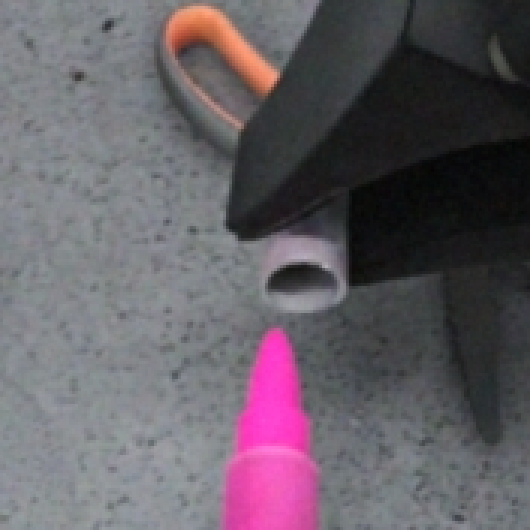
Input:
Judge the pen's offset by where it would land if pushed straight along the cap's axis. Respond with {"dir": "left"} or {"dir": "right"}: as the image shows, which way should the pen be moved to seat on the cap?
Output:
{"dir": "right"}
